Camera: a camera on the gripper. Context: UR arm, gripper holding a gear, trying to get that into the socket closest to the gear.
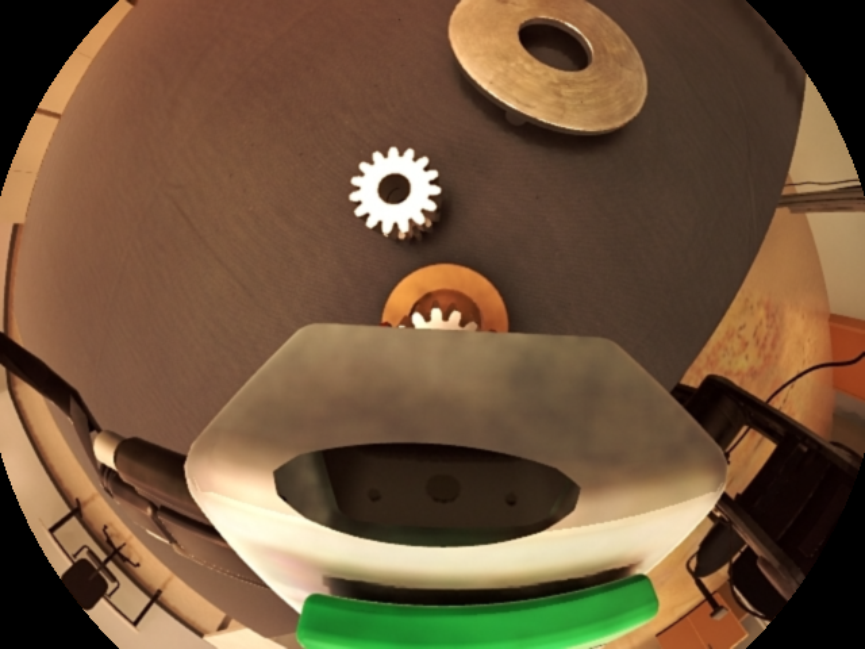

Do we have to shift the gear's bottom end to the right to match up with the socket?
yes

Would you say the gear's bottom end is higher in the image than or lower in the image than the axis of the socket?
lower

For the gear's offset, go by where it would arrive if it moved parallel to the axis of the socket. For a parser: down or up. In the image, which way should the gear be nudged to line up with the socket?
up
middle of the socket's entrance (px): (445, 328)
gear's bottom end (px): (438, 343)
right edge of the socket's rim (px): (485, 328)
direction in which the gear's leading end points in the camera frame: [0.01, -0.19, 0.98]
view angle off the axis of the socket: 10°
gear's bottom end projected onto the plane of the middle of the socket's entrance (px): (438, 333)
